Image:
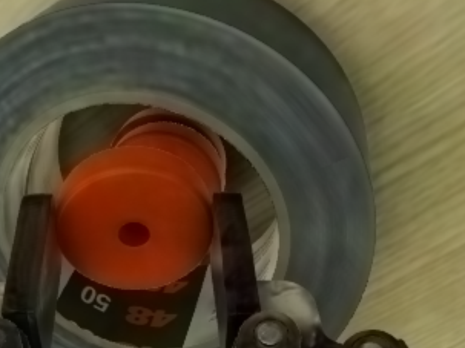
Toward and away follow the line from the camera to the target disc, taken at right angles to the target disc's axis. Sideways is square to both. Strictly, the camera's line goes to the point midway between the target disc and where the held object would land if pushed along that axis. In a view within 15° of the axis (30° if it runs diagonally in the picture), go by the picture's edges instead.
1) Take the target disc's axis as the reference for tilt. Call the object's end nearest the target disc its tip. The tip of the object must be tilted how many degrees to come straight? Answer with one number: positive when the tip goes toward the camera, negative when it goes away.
-4°

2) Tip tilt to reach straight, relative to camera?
4° away from the camera.

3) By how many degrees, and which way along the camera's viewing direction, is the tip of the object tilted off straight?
4° toward the camera

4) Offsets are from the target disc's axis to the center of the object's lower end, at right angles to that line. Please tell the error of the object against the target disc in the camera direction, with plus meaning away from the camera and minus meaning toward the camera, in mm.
-14 mm

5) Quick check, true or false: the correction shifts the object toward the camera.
False

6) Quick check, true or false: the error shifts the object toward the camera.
True

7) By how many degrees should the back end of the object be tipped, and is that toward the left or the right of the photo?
16°, toward the left.

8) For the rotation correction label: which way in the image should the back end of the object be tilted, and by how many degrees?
Left, 16°

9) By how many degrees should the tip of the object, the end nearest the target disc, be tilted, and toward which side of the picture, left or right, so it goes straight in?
16° to the right
